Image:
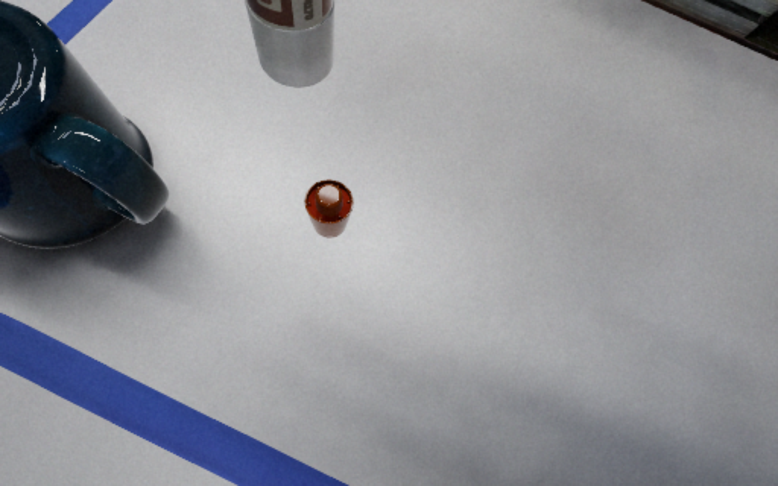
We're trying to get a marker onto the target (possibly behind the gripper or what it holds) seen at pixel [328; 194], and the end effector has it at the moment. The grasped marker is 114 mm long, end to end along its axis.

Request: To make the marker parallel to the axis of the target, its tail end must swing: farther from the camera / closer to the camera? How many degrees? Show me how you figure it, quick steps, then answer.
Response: If it were straight, the marker would be seen about 44° from end-on
It's seen about 42° from end-on
Its tail end leans 44 - 42 = 2° closer to the camera, so its lower end points farther from the camera
=> farther, 2°
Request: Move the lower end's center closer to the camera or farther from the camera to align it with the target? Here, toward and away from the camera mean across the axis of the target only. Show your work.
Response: Lower end at (297, 57), target at (328, 194)
Gap along the axis ≈ 56.8 mm
Pushed straight on, it lands at (310, 172)
Its miss has a component of 23.3 px farther from the camera
Scale that way ≈ 2.37 px/mm
Offset = 23.3 / 2.37 = 9.8 mm
=> closer
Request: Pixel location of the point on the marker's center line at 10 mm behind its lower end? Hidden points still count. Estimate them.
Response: (293, 23)
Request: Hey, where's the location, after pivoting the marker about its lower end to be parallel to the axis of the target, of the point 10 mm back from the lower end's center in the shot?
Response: (293, 22)
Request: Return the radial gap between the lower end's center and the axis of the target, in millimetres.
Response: 11.6 mm
